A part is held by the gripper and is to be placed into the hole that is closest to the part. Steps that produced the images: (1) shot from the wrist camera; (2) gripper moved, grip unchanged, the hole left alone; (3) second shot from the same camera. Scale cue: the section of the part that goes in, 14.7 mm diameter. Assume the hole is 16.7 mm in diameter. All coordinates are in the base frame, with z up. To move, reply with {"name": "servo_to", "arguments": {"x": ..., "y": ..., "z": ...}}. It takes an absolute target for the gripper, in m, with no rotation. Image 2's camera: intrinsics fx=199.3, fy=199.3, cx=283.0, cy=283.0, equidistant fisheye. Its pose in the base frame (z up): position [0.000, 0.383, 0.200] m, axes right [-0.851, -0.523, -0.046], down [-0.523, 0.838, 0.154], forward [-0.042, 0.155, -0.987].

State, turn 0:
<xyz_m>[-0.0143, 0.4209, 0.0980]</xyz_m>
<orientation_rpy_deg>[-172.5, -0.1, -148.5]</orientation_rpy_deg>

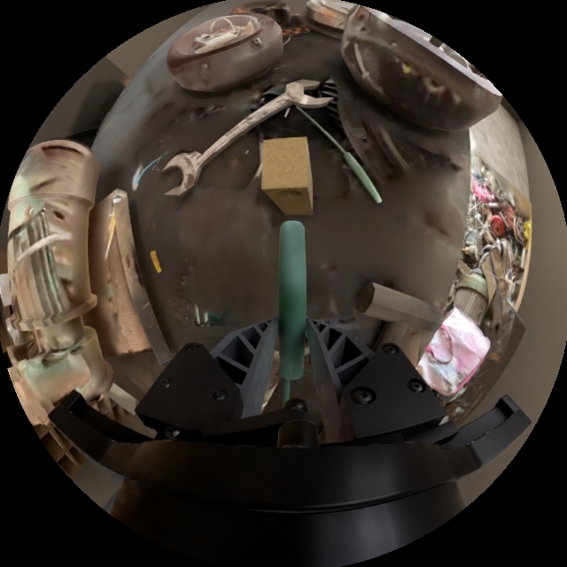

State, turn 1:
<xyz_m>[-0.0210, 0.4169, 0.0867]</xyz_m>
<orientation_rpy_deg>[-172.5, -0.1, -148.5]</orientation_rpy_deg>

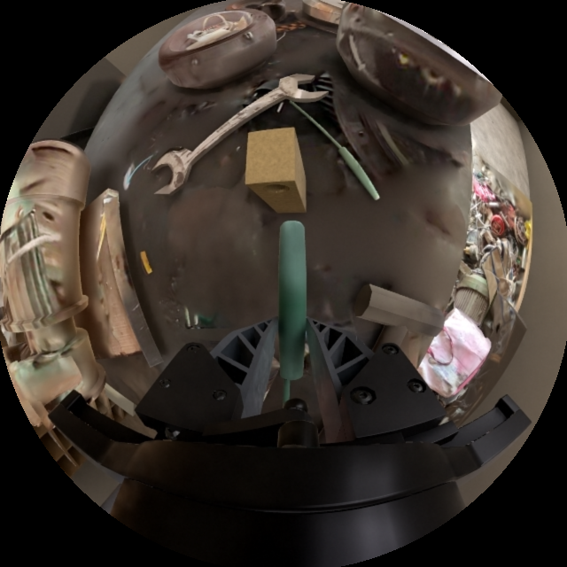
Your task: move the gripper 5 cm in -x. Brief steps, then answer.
Now at [-0.0210, 0.4169, 0.0867]
Move by [-0.0500, 0.0000, 0.0000]
x: -0.0210 - 0.0500 = -0.0710
y: 0.4169 + 0.0000 = 0.4169
z: 0.0867 + 0.0000 = 0.0867
Answer: {"name": "servo_to", "arguments": {"x": -0.0710, "y": 0.4169, "z": 0.0867}}
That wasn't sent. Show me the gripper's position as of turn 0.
[-0.0143, 0.4209, 0.0980]
